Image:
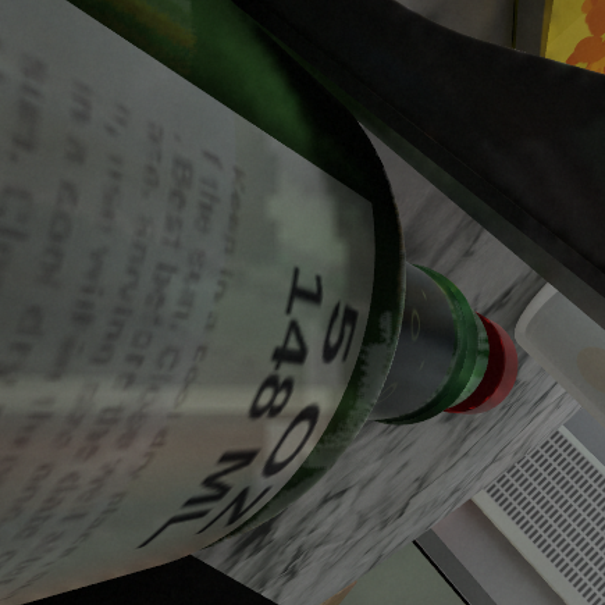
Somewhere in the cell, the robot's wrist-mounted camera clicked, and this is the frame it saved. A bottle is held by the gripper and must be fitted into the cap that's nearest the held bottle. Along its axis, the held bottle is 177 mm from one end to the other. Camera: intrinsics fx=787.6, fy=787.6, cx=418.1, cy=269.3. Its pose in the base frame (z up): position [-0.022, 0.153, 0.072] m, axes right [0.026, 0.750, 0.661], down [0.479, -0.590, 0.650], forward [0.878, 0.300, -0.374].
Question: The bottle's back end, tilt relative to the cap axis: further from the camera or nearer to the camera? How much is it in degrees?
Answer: 1 degree nearer

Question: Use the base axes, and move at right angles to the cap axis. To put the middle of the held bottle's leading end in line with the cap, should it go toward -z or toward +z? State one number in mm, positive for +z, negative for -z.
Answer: -3.2

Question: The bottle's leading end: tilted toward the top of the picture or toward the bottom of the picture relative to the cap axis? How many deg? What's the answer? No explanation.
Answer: 1 degree up

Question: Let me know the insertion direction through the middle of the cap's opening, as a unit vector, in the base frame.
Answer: [0.91, 0.41, 0.00]

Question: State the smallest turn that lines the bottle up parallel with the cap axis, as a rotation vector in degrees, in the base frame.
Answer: [1, -1, -1]

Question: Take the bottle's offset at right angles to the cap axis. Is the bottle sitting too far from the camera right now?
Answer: No

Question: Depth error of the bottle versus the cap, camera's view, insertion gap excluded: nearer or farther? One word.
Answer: nearer

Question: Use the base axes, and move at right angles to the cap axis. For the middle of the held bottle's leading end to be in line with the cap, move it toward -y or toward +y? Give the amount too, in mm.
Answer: 1.8 mm -y

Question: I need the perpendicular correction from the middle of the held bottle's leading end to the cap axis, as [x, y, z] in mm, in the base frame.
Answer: [0.8, -1.8, -3.2]
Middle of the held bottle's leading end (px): (431, 350)
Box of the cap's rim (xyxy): [406, 309, 503, 410]
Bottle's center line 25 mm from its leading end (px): (383, 339)
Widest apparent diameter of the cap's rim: 102 px
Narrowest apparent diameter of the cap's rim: 96 px
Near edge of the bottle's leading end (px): (486, 368)
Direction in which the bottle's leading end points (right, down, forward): [0.32, 0.17, 0.93]
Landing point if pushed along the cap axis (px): (470, 363)
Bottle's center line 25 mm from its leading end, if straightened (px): (382, 335)
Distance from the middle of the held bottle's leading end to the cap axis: 3.8 mm
